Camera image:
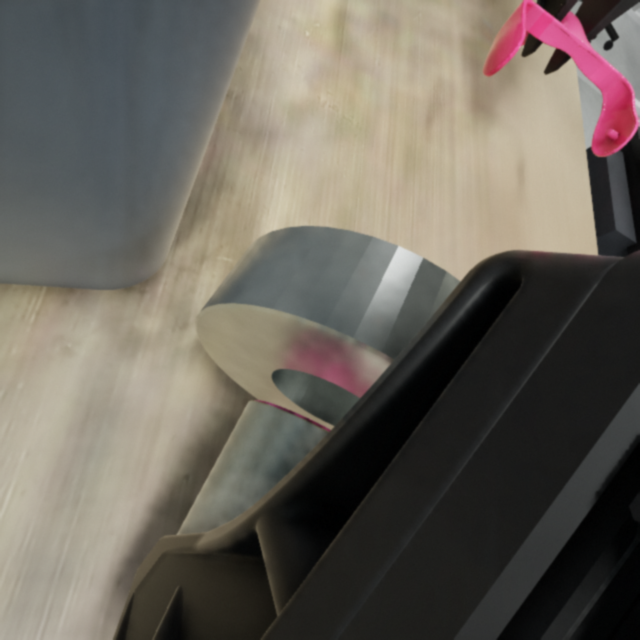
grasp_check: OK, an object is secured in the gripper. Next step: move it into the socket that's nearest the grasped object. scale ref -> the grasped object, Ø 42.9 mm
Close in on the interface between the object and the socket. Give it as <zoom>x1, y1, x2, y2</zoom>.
<zoom>190, 240, 410, 460</zoom>
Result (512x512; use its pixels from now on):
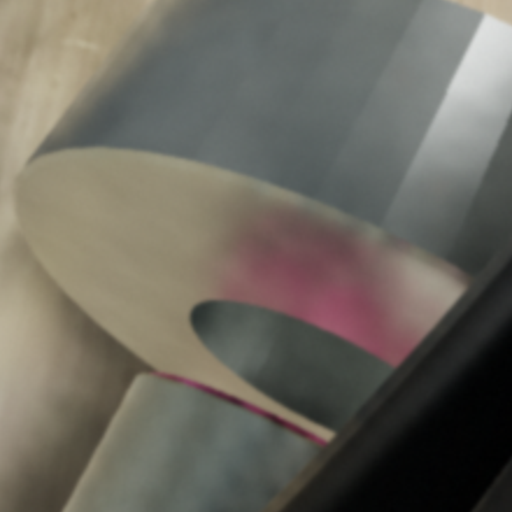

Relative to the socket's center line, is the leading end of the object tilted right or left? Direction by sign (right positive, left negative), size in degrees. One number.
-2

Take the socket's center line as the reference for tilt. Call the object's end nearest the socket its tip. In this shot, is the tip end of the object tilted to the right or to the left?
It's tilted to the left.

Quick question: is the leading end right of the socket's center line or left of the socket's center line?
Left

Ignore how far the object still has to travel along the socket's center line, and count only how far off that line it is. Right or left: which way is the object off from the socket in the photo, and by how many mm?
Left, 3 mm

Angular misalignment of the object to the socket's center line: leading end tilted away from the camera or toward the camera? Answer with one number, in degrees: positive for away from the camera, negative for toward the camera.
-5

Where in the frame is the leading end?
(275, 438)

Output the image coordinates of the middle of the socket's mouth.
(323, 385)

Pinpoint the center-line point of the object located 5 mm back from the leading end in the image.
(259, 472)

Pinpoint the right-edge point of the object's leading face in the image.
(414, 506)

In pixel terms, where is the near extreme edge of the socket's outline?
(347, 340)

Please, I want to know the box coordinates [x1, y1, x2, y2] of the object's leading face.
[139, 366, 417, 507]

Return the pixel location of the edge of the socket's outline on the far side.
(305, 418)

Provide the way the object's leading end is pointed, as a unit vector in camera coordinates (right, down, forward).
[0.42, -0.82, 0.38]

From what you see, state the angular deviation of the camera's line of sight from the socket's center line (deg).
74

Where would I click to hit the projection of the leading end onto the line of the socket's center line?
(294, 445)

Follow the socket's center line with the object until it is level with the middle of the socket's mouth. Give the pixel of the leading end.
(304, 379)

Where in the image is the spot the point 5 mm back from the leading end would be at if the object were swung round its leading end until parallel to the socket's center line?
(259, 471)
